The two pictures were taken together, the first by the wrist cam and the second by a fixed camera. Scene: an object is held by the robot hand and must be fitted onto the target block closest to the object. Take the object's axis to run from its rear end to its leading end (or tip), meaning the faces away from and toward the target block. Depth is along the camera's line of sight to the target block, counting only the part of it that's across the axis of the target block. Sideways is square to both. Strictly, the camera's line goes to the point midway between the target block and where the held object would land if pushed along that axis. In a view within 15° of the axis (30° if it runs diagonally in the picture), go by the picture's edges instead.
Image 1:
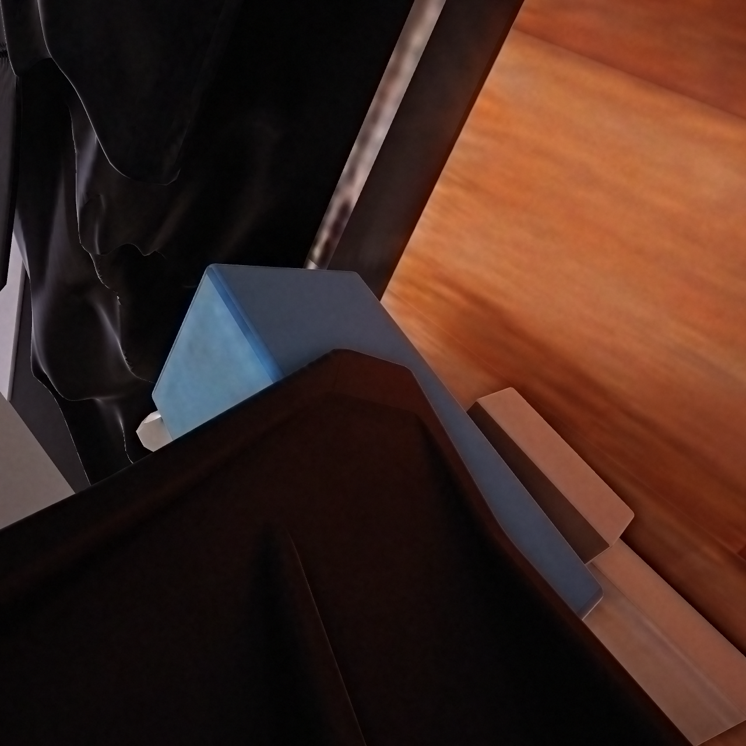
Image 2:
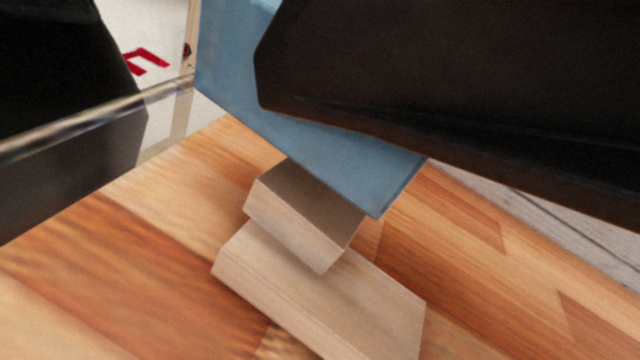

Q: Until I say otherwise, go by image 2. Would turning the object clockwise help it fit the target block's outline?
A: No.
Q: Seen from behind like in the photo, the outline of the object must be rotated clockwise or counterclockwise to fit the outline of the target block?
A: counterclockwise
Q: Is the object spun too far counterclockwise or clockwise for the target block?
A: Clockwise
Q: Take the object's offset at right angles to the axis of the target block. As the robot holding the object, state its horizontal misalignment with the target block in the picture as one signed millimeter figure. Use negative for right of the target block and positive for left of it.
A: +12.6 mm
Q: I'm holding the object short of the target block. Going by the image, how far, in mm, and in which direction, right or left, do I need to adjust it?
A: 12.6 mm, right
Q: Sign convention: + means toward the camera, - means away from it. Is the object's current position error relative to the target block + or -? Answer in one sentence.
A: The error is -.
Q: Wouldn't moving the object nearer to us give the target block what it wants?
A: Yes
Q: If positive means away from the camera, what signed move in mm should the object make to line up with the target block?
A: -6.1 mm
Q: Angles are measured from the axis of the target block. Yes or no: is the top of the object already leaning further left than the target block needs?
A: yes
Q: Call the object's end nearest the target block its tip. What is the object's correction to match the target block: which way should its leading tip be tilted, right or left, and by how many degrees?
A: Left, 4 degrees
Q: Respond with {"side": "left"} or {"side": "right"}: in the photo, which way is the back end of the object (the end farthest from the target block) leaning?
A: {"side": "left"}
